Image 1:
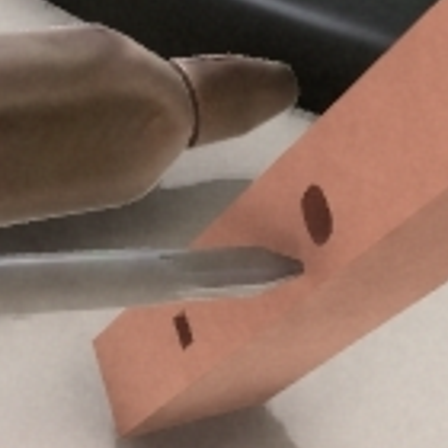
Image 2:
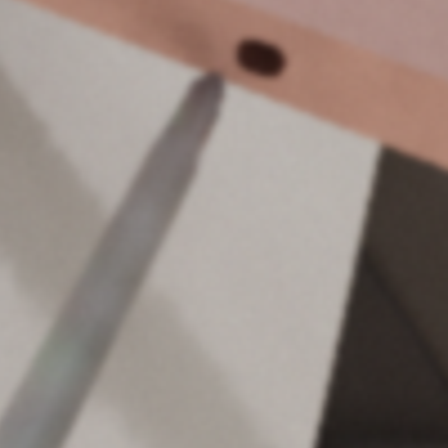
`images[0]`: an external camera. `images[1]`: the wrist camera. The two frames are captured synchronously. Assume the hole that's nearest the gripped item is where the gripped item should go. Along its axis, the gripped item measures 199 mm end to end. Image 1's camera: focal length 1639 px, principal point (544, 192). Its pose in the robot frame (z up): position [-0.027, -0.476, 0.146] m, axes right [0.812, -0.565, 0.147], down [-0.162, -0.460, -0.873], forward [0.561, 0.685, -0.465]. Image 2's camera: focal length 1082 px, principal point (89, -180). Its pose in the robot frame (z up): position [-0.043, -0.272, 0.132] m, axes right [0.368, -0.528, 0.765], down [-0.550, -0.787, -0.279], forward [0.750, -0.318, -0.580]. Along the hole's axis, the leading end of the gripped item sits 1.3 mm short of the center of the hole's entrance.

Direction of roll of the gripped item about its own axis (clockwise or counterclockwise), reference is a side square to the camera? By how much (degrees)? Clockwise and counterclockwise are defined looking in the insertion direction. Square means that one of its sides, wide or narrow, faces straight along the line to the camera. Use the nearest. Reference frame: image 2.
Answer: Unclear from this view: probably between 13° clockwise and 23° counterclockwise. I'd look again from closer, or from another side.

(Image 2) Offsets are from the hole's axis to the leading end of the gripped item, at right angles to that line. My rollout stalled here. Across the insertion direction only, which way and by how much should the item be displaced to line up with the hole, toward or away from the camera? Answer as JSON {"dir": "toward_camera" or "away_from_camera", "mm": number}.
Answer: {"dir": "toward_camera", "mm": 4.4}

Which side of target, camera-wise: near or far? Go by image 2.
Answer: Far.

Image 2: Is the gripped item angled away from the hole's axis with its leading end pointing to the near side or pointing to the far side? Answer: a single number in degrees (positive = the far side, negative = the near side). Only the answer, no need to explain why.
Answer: +9

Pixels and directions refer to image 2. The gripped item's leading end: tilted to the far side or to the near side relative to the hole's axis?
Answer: Far side
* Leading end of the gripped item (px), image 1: (302, 268)
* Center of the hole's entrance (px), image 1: (316, 214)
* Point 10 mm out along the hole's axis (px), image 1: (227, 231)
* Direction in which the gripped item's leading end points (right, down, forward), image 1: [0.88, -0.03, 0.47]
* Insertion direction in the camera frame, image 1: [0.81, -0.16, 0.56]
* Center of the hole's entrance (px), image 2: (260, 58)
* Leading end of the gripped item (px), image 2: (217, 75)
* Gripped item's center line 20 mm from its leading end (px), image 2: (161, 182)
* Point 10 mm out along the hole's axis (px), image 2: (238, 120)
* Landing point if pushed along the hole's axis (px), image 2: (220, 67)
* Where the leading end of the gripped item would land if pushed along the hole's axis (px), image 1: (313, 266)
